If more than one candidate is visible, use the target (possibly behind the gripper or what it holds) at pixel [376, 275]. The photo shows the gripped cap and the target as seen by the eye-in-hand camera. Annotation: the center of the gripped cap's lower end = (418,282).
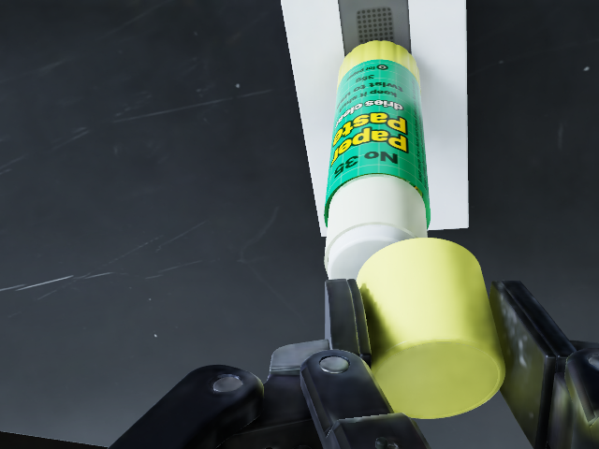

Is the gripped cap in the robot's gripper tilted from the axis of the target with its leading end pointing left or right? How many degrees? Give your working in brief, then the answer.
Leading end at (418,282)
20 mm back along its center line: (429,348)
If it were straight, that would be at (421,343)
The difference has a component of 7.9 px right
At about 4.57 px/mm, that's 7.9 / 4.57 = 1.7 mm
Its back end leans asin(1.7 / 20) = 5° that way, so its leading end points left
Final answer: Left, 5°
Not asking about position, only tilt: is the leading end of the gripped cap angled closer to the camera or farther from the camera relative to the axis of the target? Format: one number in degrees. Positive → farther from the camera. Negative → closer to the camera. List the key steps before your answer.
Leading end at (418,282)
20 mm back along its center line: (429,348)
If it were straight, that would be at (421,343)
The difference has a component of 4.9 px farther from the camera
At about 3.07 px/mm, that's 4.9 / 3.07 = 1.6 mm
Its back end leans asin(1.6 / 20) = 5° that way, so its leading end points closer to the camera
Final answer: -5
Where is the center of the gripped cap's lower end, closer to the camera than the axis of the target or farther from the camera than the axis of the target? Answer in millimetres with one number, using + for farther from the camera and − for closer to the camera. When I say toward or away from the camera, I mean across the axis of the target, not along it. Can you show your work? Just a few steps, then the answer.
Leading end at (418,282), target at (376,275)
Gap along the axis ≈ 5.6 mm
Pushed straight on, it lands at (417,267)
Its miss has a component of 8.3 px closer to the camera
Scale that way ≈ 2.96 px/mm
Offset = 8.3 / 2.96 = 2.8 mm
Final answer: -2.8
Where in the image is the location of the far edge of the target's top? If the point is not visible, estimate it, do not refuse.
(377,310)
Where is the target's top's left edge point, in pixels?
(327,276)
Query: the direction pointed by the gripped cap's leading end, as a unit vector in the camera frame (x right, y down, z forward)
[0.00, -0.67, 0.74]
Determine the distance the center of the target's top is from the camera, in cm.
18.3 cm
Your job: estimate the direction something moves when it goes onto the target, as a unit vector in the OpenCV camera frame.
[0.09, -0.62, 0.78]
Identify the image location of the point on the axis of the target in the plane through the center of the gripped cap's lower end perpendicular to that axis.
(376,291)
